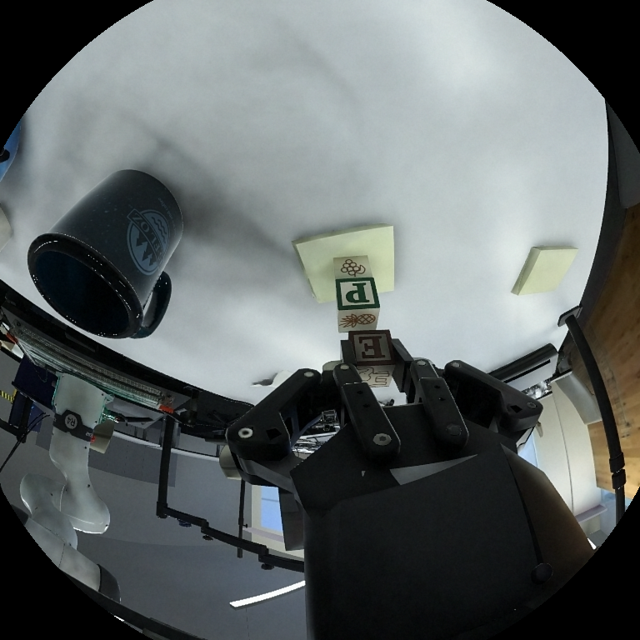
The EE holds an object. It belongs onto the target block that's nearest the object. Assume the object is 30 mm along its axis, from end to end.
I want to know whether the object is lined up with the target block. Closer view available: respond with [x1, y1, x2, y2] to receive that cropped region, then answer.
[320, 290, 440, 410]
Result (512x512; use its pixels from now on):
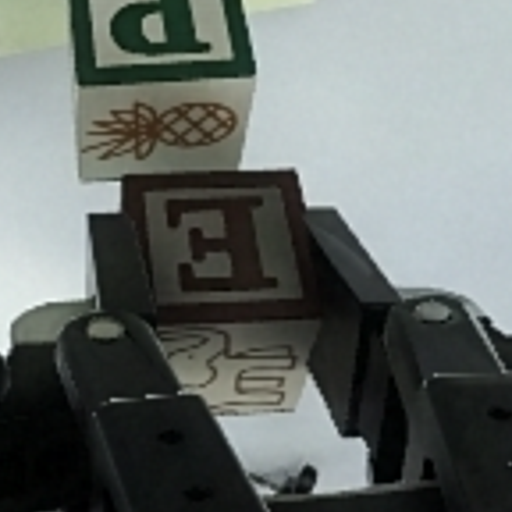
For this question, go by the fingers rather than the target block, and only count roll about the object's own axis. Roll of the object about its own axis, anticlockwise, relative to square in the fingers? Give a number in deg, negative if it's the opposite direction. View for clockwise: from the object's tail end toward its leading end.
0.9
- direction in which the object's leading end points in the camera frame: [0.01, -0.72, 0.70]
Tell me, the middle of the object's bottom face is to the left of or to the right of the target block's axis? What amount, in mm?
right, 4.3 mm
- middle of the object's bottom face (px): (202, 226)
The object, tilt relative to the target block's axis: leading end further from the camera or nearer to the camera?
further
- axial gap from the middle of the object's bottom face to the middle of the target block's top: 12.1 mm
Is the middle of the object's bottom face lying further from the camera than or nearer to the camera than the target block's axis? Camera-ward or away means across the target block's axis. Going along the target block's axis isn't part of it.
further
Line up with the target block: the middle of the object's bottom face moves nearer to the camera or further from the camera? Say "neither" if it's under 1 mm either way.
nearer
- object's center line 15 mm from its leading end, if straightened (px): (212, 304)
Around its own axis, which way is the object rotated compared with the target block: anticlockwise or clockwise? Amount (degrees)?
clockwise, 1.4 degrees
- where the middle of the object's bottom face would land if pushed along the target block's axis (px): (193, 168)
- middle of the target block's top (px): (163, 132)
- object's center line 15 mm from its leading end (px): (212, 297)
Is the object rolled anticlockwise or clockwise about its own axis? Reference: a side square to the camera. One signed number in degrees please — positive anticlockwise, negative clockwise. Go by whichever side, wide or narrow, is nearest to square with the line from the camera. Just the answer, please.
-10.5
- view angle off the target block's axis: 55.5 degrees
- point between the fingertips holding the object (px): (209, 265)
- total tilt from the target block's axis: 8.9 degrees
